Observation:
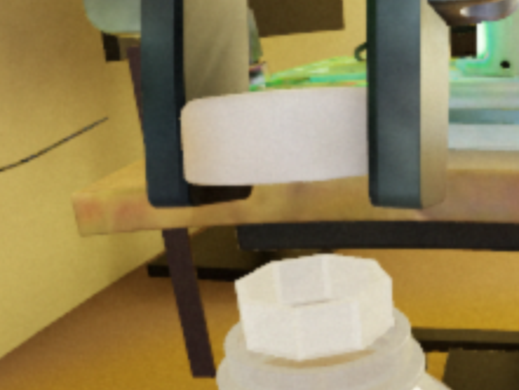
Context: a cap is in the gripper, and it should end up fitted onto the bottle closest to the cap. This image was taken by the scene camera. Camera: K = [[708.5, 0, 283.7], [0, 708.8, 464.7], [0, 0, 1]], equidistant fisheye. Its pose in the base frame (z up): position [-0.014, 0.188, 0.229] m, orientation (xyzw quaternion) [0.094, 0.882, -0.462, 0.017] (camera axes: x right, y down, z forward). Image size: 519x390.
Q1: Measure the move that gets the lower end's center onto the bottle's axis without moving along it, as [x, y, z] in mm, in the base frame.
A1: [-1.2, 1.3, 0.0]
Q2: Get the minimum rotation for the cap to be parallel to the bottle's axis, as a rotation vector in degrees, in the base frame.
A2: [-4, 3, 0]
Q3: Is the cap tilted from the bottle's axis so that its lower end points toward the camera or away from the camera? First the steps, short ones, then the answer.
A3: If it were straight, the cap would be seen about 79° from end-on
It's seen about 83° from end-on
Its tail end leans 83 - 79 = 4° away from the camera, so its lower end points toward the camera
Answer: Toward
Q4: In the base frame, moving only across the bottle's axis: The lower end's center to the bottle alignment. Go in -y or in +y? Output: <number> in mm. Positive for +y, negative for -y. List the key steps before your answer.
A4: Move right ≈ 1.4 mm, along [-0.99, 0.14, 0.00]
Move away from the camera ≈ -1.1 mm, along [-0.14, -0.99, 0.00]
y: 1.4 × 0.14 + -1.1 × -0.99 = 1.3 mm
Answer: +1.3
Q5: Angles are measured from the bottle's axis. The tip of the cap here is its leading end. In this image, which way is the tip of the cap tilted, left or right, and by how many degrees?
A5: Left, 3 degrees
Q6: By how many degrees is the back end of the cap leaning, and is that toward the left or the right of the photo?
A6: 3°, toward the right.
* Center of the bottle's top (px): [311, 279]
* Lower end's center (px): [288, 169]
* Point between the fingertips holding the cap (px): [301, 198]
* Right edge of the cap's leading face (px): [391, 164]
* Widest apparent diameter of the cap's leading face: 207 px
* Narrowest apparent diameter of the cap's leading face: 24 px
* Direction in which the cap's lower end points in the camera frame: [0.07, 0.86, 0.51]
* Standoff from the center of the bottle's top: 16.2 mm
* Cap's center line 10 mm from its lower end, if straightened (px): [280, 99]
